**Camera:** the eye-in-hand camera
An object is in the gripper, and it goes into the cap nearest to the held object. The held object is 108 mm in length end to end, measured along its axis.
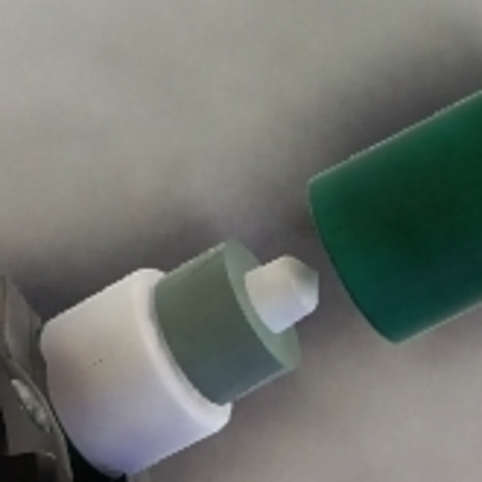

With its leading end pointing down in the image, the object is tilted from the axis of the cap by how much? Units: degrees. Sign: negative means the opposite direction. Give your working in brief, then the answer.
Leading end at [318, 272]
30 mm back along its center line: [79, 401]
If it were straight, that would be at [77, 395]
The difference has a component of 6.4 px down in the image
At about 9.67 px/mm, that's 6.4 / 9.67 = 0.7 mm
Its back end leans asin(0.7 / 30) = 1° that way, so its leading end points up in the image
Final answer: -1

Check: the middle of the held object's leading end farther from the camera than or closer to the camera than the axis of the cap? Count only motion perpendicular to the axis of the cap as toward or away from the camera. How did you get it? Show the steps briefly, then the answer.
Leading end at [318, 272], cap at [353, 260]
Gap along the axis ≈ 3.3 mm
Pushed straight in, it lands at [346, 258]
Its miss has a component of 5.1 px closer to the camera
Scale that way ≈ 2.27 px/mm
Offset = 5.1 / 2.27 = 2.2 mm
Final answer: closer

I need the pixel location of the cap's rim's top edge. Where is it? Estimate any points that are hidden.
[313, 185]

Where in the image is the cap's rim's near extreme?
[335, 270]

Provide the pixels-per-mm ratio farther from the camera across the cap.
2.2

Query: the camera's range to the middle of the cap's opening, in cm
14.5 cm

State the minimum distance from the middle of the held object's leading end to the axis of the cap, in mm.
2.3 mm
